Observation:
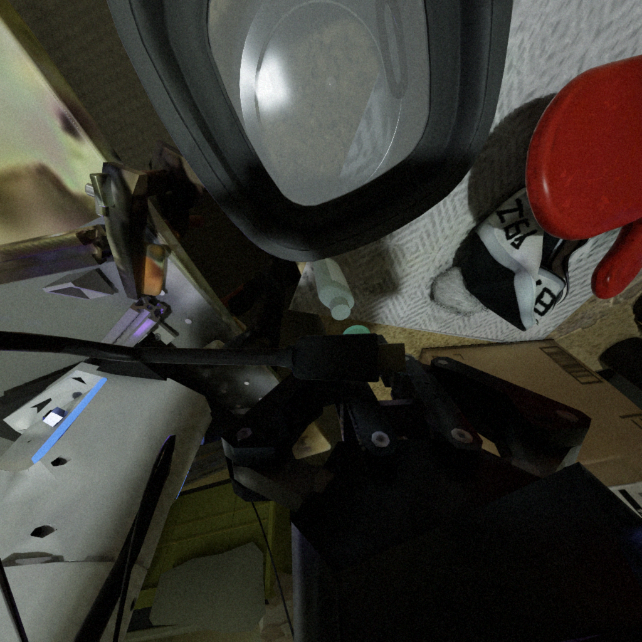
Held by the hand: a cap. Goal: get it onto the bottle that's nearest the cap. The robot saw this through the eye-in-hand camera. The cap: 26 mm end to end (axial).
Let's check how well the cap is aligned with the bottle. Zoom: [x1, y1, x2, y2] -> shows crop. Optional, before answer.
[300, 280, 400, 380]
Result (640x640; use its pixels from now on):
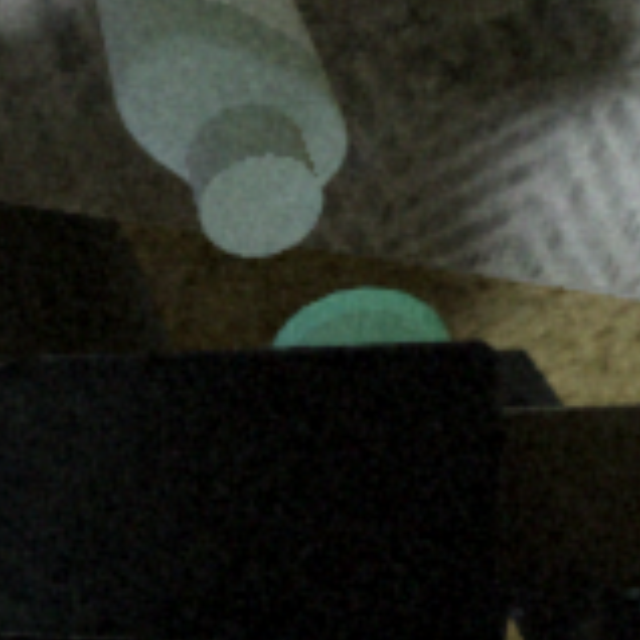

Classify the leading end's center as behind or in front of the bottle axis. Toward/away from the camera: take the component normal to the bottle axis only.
behind

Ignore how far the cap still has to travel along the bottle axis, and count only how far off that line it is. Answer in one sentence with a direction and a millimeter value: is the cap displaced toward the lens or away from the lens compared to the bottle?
It is displaced 2.2 mm away from the lens.

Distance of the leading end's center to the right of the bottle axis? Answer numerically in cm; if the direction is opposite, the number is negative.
+0.59

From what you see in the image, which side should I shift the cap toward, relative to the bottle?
The left
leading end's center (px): (358,357)
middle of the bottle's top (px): (261,207)
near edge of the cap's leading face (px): (337,290)
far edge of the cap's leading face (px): (377,418)
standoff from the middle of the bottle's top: 3.23 cm
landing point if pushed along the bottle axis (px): (305,205)
